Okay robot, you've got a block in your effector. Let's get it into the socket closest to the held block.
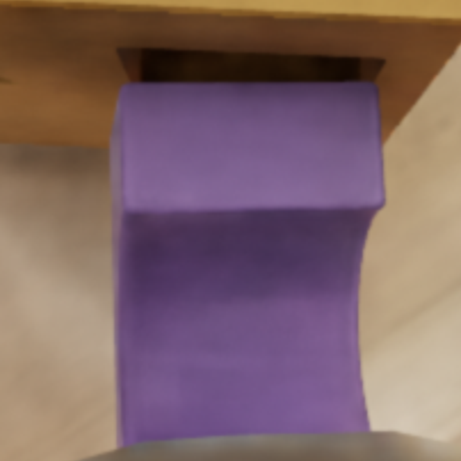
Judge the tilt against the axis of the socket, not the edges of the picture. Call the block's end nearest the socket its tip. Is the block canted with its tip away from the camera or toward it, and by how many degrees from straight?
Tip away from the camera, 2°
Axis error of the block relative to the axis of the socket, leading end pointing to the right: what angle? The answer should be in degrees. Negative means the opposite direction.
-5
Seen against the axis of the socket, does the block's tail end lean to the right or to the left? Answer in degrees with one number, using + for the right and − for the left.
5
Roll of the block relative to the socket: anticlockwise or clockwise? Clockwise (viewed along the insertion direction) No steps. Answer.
clockwise
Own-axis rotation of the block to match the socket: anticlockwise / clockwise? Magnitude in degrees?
8° anticlockwise
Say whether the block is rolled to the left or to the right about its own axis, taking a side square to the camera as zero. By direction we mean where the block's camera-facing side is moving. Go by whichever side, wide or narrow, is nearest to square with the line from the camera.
right
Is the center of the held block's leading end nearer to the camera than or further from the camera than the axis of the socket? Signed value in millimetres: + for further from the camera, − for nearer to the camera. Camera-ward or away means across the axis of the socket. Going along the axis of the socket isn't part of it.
-2
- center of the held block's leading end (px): (233, 109)
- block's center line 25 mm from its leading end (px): (239, 266)
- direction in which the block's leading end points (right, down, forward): [-0.04, -0.99, 0.16]
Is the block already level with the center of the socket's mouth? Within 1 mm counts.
no
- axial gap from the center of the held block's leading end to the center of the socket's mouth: 5 mm
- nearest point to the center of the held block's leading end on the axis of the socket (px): (248, 112)
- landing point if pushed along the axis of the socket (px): (234, 78)
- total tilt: 5°
